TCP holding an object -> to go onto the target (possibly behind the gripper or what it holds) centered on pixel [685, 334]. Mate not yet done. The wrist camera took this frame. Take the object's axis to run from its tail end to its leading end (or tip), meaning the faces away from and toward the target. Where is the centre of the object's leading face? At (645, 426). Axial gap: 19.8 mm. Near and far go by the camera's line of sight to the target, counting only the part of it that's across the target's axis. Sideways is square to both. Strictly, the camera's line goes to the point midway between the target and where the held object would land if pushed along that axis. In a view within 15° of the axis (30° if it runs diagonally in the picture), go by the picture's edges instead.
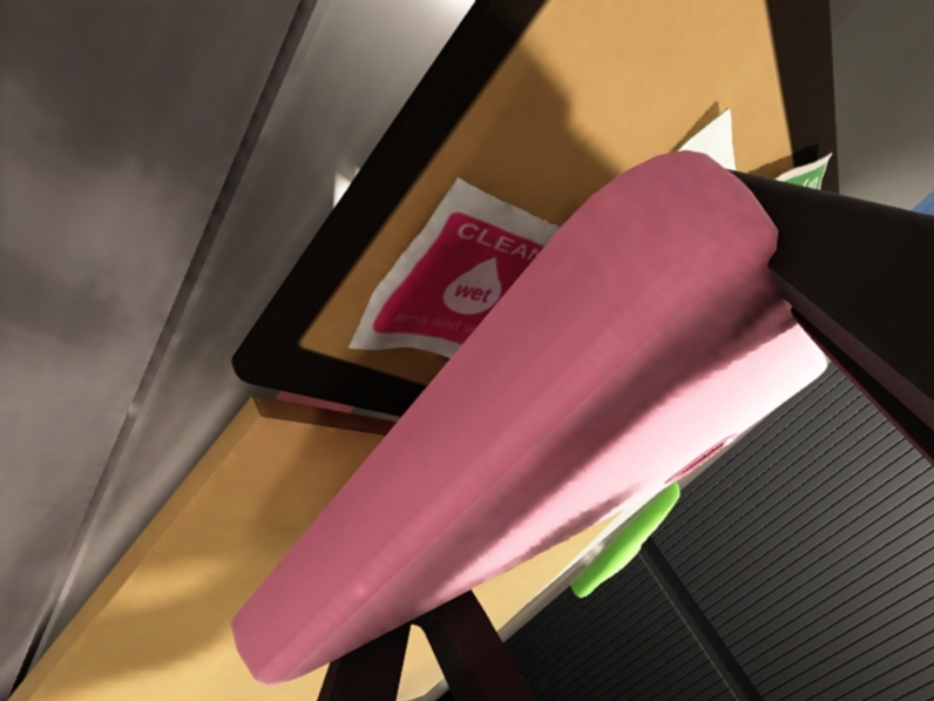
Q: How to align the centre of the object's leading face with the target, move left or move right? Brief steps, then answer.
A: Leading end at (645, 426), target at (685, 334)
Gap along the axis ≈ 19.8 mm
Pushed straight on, it lands at (602, 370)
Its miss has a component of 86.6 px left
Scale that way ≈ 3.78 px/mm
Offset = 86.6 / 3.78 = 22.9 mm
=> Right
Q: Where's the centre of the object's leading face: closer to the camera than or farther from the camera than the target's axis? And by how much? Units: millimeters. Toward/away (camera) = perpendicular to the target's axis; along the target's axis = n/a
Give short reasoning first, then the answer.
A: Leading end at (645, 426), target at (685, 334)
Gap along the axis ≈ 19.8 mm
Pushed straight on, it lands at (602, 370)
Its miss has a component of 27.8 px closer to the camera
Scale that way ≈ 1.76 px/mm
Offset = 27.8 / 1.76 = 15.8 mm
=> 15.8 mm closer
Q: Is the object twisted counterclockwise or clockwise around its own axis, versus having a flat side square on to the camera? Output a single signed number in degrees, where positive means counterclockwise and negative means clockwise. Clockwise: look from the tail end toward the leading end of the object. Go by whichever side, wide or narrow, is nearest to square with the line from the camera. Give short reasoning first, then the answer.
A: Across its leading end, its midline runs from (538, 514) to (790, 305)
Square to the camera, that would run from (513, 521) to (787, 322)
So it's rolled about 19° counterclockwise
=> 19
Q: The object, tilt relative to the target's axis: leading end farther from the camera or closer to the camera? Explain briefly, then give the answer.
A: Leading end at (645, 426)
10 mm back along its center line: (669, 459)
If it were straight, that would be at (669, 457)
The difference has a component of 2.3 px farther from the camera
At about 1.28 px/mm, that's 2.3 / 1.28 = 1.8 mm
Its tail end leans asin(1.8 / 10) = 10° that way, so its leading end points closer to the camera
=> Closer
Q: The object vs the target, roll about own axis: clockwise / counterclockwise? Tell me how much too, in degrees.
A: 7° counterclockwise
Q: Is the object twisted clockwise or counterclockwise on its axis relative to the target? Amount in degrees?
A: 7° counterclockwise
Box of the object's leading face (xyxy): [239, 153, 809, 611]
